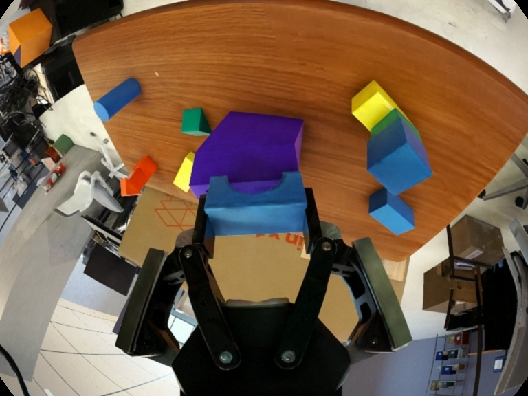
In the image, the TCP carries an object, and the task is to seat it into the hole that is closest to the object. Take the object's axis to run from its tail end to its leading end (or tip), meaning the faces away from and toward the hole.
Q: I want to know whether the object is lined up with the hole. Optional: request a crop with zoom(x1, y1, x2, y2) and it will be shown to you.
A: zoom(130, 30, 370, 270)
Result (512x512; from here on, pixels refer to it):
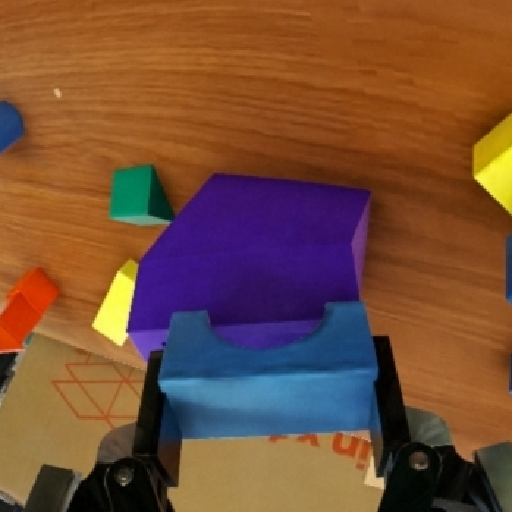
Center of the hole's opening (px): [247, 357]
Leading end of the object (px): [270, 338]
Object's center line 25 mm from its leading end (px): [270, 397]
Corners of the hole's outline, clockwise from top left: [160, 342], [326, 331], [325, 371], [181, 379]
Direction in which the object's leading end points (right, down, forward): [-0.02, -0.73, 0.68]
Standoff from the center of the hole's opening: 9.6 mm
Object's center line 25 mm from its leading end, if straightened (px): [272, 407]
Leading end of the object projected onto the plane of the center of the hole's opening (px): [270, 314]
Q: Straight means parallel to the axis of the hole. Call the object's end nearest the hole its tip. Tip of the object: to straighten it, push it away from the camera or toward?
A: Toward
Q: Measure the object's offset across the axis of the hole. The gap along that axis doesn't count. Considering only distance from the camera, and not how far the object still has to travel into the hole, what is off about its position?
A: It is too close to the camera
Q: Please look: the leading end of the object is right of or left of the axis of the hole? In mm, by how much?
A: Right, 8.4 mm
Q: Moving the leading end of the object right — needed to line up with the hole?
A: No
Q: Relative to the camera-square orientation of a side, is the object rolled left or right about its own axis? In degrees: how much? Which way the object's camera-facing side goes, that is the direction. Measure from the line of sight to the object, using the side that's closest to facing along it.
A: Left, 5°
